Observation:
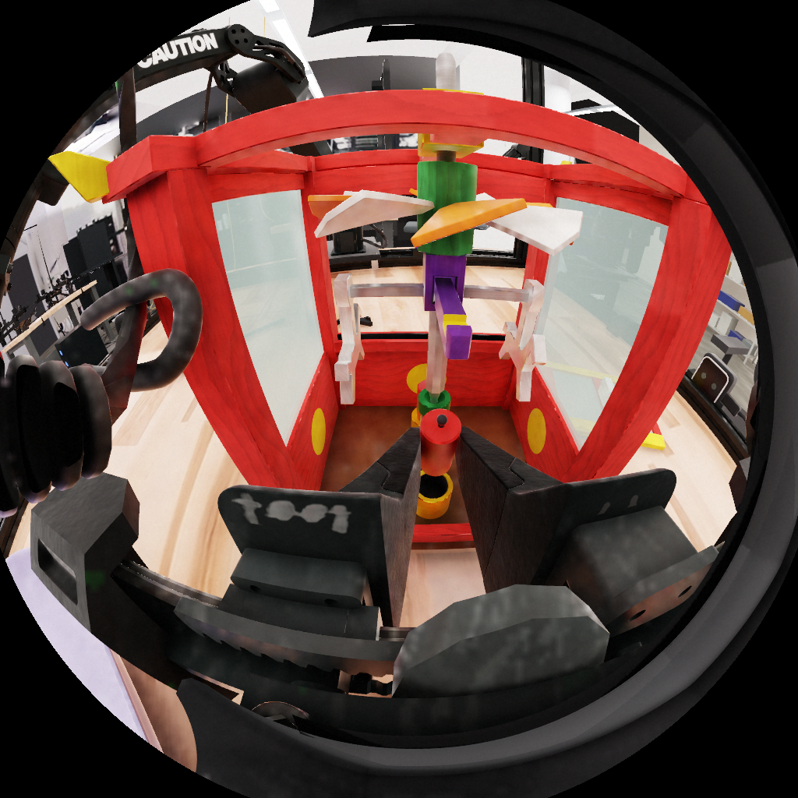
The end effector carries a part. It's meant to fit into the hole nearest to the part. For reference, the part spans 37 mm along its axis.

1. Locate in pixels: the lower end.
[435, 461]

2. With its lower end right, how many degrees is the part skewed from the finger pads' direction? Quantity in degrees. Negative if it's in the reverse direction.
0

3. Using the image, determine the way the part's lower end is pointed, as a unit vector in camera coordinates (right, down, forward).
[0.04, 0.57, 0.82]

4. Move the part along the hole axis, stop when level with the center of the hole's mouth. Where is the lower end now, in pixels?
[432, 484]

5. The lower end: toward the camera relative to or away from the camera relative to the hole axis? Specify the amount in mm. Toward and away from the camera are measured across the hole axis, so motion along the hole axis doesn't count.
toward, 0.2 mm

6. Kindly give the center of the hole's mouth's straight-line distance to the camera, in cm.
14.4 cm

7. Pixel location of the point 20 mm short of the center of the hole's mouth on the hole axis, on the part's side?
[435, 459]

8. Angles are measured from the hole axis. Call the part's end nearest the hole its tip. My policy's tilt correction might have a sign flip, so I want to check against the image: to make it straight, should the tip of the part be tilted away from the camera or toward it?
The tip should be tilted toward the camera.

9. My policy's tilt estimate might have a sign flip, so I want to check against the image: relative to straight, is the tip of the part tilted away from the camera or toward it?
The tip is tilted away from the camera.

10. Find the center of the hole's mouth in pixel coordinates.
[432, 484]

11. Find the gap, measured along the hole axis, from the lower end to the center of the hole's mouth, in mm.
18.9 mm

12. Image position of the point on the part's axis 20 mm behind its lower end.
[438, 441]

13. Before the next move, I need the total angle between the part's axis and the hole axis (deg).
14 degrees
